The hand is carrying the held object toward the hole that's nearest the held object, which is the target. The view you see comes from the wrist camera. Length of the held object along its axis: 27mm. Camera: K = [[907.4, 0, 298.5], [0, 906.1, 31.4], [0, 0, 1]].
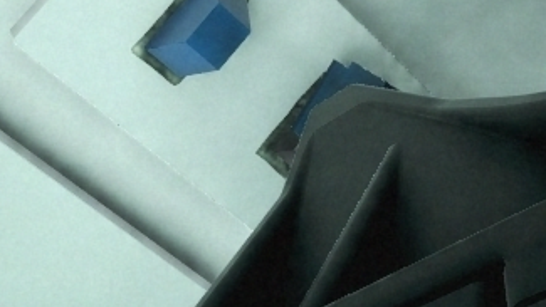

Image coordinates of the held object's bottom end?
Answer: (328, 102)

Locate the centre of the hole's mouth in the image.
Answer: (314, 130)

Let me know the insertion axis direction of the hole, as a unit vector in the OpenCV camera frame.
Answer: [-0.39, -0.19, 0.90]

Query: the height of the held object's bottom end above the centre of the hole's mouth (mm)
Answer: 3.0 mm

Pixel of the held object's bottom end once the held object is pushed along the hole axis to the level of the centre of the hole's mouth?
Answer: (322, 99)

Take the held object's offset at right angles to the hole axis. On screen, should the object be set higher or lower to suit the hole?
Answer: lower

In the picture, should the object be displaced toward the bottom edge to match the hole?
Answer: Yes
